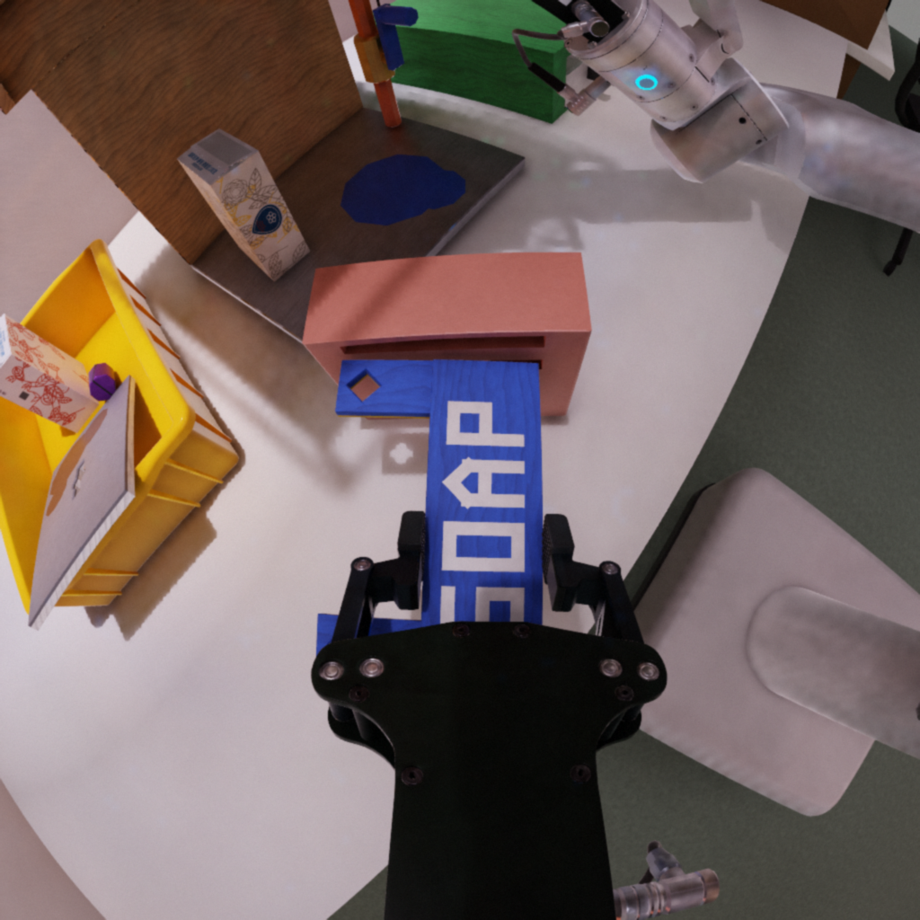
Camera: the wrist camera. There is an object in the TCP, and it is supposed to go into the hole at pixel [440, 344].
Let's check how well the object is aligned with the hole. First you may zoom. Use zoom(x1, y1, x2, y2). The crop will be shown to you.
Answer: zoom(220, 280, 640, 700)
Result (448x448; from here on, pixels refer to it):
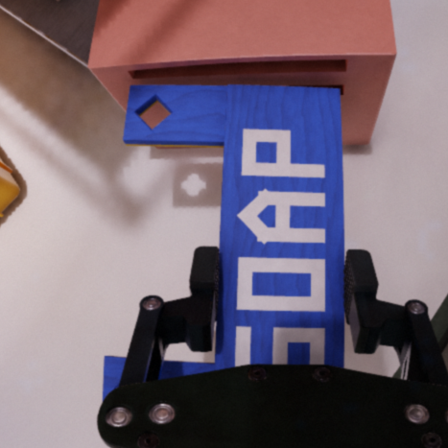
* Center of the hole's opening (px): (235, 68)
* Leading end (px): (234, 89)
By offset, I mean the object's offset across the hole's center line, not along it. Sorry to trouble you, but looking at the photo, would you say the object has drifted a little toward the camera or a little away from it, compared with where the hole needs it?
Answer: away
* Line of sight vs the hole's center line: 62°
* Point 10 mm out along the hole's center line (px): (234, 92)
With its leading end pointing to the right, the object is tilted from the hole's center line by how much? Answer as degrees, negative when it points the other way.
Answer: 1
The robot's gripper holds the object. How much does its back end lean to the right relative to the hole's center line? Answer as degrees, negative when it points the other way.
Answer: -1
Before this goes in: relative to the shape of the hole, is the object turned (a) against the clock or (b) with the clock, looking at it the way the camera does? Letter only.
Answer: b
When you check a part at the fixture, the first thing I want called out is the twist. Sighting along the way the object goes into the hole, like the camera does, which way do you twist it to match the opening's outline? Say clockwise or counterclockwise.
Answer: counterclockwise
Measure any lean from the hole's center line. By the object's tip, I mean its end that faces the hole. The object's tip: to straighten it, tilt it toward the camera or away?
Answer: Toward, by 2°.
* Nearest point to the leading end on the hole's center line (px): (235, 77)
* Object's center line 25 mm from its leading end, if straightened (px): (232, 148)
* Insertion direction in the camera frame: [0.01, -0.97, 0.25]
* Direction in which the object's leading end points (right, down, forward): [0.03, -0.96, 0.28]
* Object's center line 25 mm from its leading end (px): (231, 147)
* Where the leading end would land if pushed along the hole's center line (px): (234, 80)
